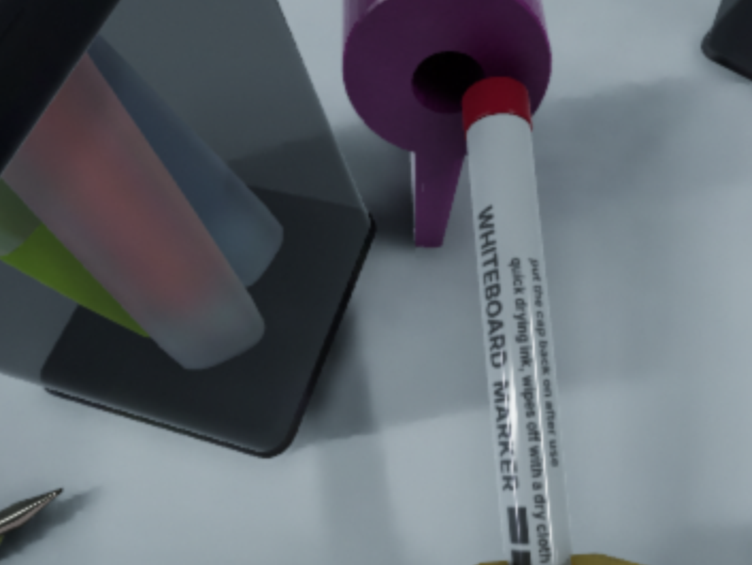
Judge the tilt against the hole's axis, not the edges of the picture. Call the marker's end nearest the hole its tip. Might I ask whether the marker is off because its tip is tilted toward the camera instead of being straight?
Yes

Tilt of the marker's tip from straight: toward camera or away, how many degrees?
Toward, 11°

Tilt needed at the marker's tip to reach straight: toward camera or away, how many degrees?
Away, 11°

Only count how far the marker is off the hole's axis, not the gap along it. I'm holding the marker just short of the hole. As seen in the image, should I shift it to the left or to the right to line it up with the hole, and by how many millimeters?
To the left, 8.5 mm

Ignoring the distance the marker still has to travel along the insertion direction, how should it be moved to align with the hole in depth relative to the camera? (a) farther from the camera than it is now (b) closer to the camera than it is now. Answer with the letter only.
b

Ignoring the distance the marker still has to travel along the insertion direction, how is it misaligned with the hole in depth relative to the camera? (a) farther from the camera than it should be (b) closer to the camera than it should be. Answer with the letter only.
a
